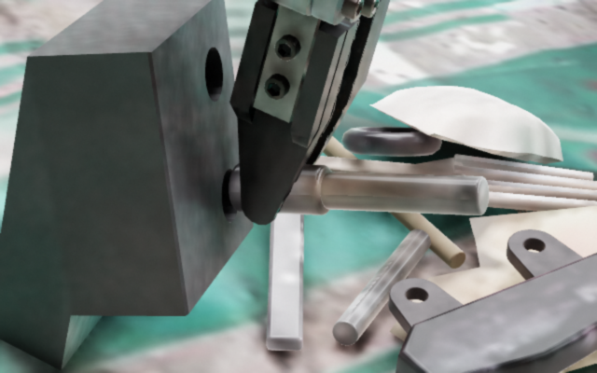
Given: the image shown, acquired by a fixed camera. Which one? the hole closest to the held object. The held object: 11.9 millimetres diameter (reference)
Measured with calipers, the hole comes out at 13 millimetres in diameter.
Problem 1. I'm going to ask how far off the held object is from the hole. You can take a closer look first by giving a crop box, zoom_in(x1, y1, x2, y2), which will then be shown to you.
zoom_in(130, 40, 400, 310)
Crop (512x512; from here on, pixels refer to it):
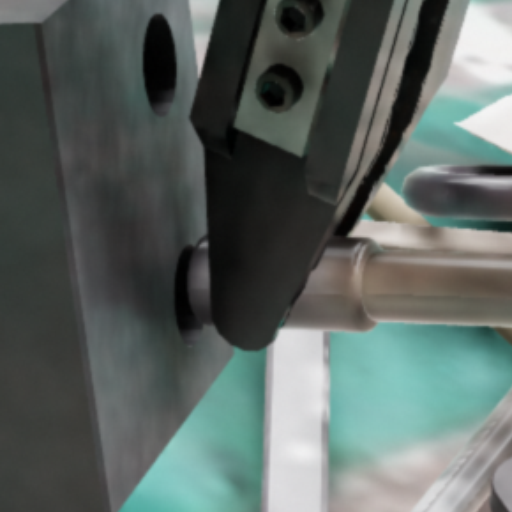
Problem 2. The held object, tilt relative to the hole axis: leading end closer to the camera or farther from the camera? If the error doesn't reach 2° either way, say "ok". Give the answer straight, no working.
farther
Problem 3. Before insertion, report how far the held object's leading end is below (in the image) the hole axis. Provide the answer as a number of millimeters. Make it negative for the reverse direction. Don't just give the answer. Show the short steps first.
Leading end at [204, 278], hole at [190, 295]
Gap along the axis ≈ 2.2 mm
Pushed straight in, it lands at [187, 279]
Its miss has a component of 16.5 px up in the image
Scale that way ≈ 7.9 px/mm
Offset = 16.5 / 7.9 = 2.1 mm
Answer: -2.1
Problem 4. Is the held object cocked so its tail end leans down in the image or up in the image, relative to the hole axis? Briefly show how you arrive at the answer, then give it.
Leading end at [204, 278]
30 mm back along its center line: [424, 287]
If it were straight, that would be at [433, 275]
The difference has a component of 12.2 px down in the image
At about 8.1 px/mm, that's 12.2 / 8.1 = 1.5 mm
Its tail end leans asin(1.5 / 30) = 3° that way, so its leading end points up in the image
Answer: down
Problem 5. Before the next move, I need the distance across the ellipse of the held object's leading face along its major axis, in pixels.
93 px
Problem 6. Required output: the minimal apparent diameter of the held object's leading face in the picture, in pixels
40 px
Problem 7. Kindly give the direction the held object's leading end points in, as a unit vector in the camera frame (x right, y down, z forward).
[-0.92, -0.04, 0.39]
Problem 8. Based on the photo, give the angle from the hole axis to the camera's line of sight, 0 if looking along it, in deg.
72°
